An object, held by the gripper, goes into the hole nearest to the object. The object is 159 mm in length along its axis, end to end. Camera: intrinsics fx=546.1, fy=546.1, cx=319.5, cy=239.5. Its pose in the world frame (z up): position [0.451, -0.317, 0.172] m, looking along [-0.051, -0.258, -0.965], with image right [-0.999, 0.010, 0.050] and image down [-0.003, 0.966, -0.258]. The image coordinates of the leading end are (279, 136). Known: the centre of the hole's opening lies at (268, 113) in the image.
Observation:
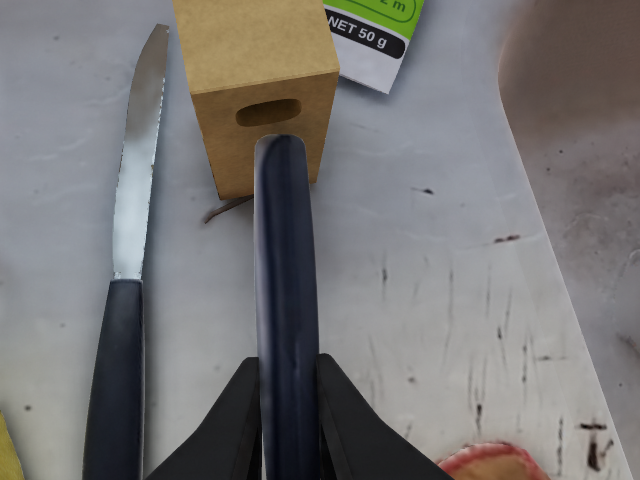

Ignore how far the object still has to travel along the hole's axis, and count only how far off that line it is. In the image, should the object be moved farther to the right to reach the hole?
No

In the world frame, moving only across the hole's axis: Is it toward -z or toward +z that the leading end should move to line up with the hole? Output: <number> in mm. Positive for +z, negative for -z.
4.5

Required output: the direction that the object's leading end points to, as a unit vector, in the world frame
[0.04, -1.00, 0.02]

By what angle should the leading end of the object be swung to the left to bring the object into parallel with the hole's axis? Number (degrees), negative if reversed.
10

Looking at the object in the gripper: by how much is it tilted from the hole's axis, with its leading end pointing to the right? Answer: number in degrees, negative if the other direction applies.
10

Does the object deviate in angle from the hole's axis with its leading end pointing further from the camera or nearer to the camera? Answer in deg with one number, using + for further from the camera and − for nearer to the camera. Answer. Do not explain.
0

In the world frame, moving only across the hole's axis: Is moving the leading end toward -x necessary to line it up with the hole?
no

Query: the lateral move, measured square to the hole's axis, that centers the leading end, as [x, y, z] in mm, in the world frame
[1.6, 0.4, 4.5]

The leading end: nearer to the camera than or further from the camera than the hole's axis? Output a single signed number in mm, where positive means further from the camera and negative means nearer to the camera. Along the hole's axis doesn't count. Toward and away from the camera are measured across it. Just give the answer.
4.6

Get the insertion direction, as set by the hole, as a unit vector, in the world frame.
[0.22, -0.98, 0.00]

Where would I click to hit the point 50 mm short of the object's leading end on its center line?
(287, 343)

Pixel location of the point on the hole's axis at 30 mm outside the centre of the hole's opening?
(296, 231)

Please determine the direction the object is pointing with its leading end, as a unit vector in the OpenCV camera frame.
[-0.05, -0.97, 0.24]

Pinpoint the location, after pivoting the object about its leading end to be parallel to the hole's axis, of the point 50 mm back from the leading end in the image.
(326, 338)

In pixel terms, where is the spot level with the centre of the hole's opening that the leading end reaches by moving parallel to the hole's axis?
(276, 120)
